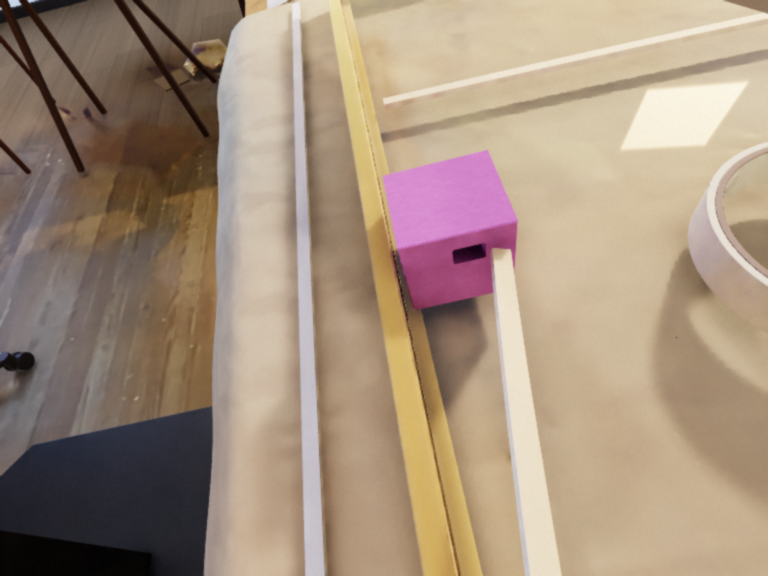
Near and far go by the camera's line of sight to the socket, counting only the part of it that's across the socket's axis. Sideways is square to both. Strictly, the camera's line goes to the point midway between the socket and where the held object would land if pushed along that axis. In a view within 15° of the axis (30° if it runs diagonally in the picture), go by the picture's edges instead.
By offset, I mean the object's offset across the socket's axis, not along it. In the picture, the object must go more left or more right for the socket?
More left
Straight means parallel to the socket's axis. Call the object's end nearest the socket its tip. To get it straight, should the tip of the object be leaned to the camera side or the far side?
Lean it 10° to the camera side.
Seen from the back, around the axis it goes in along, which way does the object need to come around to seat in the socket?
Counterclockwise
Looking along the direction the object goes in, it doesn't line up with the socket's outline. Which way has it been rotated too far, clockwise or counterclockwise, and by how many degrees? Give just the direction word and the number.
clockwise 14
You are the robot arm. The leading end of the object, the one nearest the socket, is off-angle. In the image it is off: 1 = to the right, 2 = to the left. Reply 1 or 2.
1
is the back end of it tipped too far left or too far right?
left
